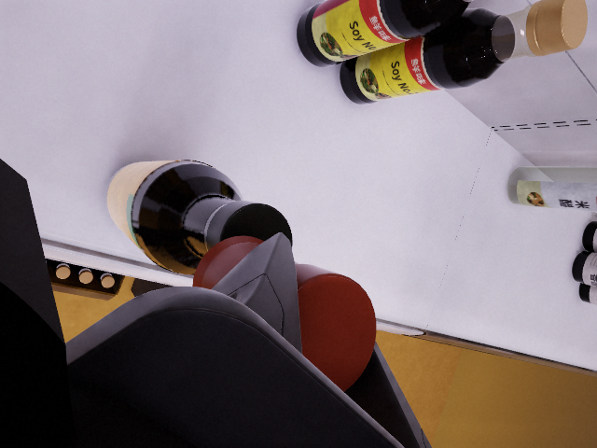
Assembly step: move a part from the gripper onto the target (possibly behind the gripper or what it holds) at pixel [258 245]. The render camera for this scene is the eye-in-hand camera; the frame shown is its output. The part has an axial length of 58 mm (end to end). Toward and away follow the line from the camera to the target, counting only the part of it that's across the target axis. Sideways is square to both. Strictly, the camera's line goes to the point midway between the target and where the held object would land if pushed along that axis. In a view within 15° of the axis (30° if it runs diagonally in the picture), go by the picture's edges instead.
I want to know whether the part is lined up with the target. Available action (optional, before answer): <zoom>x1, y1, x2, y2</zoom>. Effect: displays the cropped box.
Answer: <zoom>60, 148, 360, 448</zoom>
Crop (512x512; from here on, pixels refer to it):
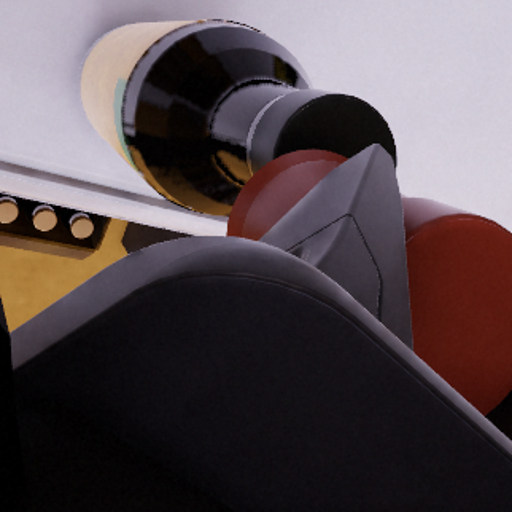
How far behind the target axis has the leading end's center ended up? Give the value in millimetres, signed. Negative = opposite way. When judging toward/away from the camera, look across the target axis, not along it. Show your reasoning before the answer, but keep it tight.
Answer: Leading end at (311, 236), target at (338, 165)
Gap along the axis ≈ 8.2 mm
Pushed straight on, it lands at (297, 226)
Its miss has a component of 6.3 px toward the viewer
Scale that way ≈ 3.8 px/mm
Offset = 6.3 / 3.8 = 1.7 mm
Answer: -1.7
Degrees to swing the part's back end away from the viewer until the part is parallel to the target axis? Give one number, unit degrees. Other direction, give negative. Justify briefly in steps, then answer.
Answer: Leading end at (311, 236)
50 mm back along its center line: (431, 313)
If it were straight, that would be at (441, 325)
The difference has a component of 13.5 px toward the viewer
At about 4.88 px/mm, that's 13.5 / 4.88 = 2.8 mm
Its back end leans asin(2.8 / 50) = 3° that way, so its leading end points away from the viewer
Answer: 3
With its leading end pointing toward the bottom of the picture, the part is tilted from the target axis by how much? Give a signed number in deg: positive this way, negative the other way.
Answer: 1
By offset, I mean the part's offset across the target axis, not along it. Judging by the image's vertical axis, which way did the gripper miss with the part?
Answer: Down
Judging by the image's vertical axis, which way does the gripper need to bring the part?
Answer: Up
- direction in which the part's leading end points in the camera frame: [-0.50, -0.10, 0.86]
